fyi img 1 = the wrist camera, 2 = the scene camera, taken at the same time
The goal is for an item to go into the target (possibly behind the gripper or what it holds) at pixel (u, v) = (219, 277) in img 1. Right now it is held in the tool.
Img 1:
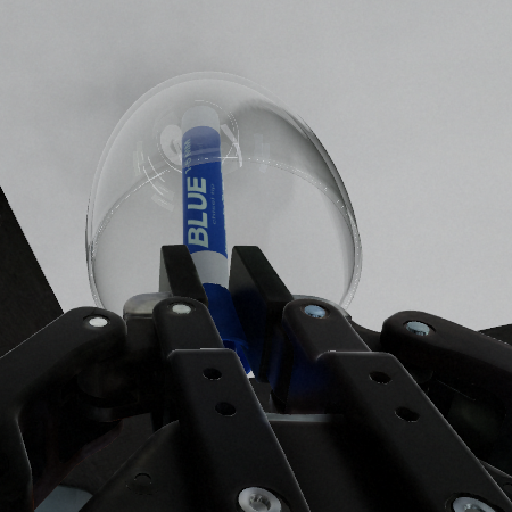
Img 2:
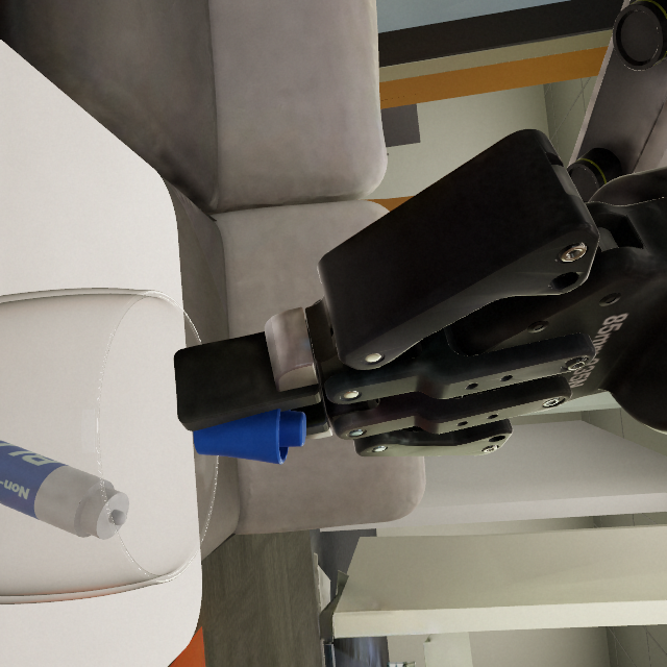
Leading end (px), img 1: (205, 303)
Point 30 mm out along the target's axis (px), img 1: (230, 343)
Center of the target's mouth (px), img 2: (171, 430)
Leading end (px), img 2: (202, 425)
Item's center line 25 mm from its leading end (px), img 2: (291, 428)
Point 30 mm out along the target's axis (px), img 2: (273, 421)
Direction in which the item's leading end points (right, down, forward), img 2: [-0.99, -0.02, 0.10]
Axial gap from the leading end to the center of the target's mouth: 11.3 mm
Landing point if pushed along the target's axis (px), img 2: (163, 429)
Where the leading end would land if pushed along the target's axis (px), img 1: (202, 280)

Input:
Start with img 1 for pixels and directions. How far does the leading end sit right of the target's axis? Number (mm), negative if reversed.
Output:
-5.2

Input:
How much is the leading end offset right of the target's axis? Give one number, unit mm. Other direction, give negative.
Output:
-5.2

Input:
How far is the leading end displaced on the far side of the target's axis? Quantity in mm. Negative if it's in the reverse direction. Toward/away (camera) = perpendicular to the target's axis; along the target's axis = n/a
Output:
0.3

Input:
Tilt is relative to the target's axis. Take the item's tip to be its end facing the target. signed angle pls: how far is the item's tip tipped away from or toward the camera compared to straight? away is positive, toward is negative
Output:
-6°

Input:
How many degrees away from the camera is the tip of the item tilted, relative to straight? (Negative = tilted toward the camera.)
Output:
-6°

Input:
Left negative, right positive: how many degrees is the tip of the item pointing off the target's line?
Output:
-4°

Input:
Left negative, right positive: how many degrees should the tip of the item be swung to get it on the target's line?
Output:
4°

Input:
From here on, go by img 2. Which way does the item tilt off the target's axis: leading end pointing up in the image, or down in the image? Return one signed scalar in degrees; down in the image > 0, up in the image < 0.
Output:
-6

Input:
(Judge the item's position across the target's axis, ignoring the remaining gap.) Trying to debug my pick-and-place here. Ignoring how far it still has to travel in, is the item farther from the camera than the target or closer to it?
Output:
Closer

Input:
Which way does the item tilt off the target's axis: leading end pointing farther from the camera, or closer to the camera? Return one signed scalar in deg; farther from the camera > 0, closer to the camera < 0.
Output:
-3
